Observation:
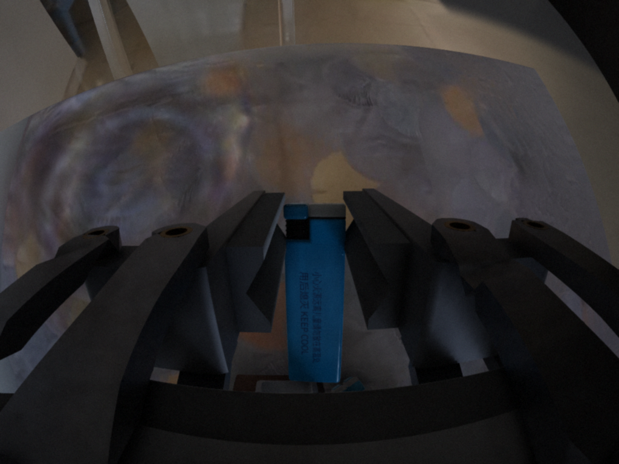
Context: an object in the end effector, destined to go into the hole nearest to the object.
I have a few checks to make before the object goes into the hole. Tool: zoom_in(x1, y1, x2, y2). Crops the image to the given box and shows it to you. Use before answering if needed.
zoom_in(190, 200, 420, 430)
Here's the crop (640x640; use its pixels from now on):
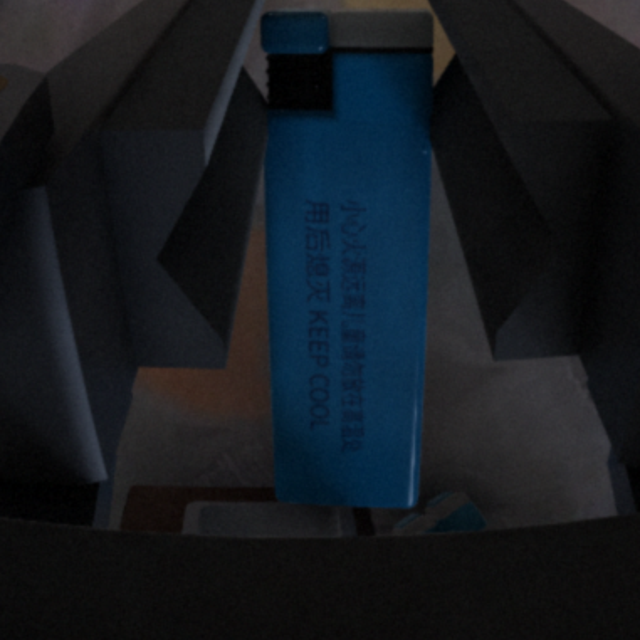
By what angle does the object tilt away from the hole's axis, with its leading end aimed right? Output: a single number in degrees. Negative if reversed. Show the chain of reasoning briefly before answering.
Leading end at (347, 490)
50 mm back along its center line: (348, 210)
If it were straight, that would be at (352, 205)
The difference has a component of 4.2 px left
At about 6.85 px/mm, that's 4.2 / 6.85 = 0.6 mm
Its back end leans asin(0.6 / 50) = 1° that way, so its leading end points right
Answer: +1
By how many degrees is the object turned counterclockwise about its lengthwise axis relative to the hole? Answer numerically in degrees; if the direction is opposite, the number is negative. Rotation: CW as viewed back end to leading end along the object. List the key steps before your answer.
Across its leading end, its midline runs from (278, 486) to (417, 492)
Matched to the hole, that would run from (278, 493) to (416, 486)
So it's rolled about 9° clockwise
Answer: -9
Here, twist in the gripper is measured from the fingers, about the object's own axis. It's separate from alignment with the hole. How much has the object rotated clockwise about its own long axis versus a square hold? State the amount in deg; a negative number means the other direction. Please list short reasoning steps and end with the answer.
Across its leading end, its midline runs from (278, 486) to (417, 492)
Square in the fingers, that would run from (278, 490) to (417, 488)
So it's rolled about 5° clockwise
Answer: +5
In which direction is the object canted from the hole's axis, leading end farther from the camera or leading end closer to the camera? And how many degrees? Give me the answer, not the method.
farther, 3°
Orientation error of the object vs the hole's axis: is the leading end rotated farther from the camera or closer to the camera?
farther
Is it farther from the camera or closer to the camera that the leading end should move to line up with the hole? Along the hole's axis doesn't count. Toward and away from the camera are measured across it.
farther
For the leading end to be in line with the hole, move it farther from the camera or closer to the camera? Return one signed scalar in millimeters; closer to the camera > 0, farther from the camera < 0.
-1.1
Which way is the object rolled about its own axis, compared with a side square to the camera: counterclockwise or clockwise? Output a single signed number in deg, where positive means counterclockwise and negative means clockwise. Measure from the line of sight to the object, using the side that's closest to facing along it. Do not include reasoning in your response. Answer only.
-4
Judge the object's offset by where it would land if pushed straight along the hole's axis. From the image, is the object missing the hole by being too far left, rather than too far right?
No
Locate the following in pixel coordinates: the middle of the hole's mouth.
(268, 525)
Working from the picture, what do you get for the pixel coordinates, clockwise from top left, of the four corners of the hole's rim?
(200, 505), (337, 504), (343, 544), (195, 546)
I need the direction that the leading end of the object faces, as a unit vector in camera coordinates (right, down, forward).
[0.00, 0.99, 0.15]
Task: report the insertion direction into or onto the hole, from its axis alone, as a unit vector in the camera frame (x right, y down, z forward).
[-0.01, 0.99, 0.11]
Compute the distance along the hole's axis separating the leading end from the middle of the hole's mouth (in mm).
8.4 mm
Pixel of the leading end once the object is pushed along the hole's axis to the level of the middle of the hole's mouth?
(347, 529)
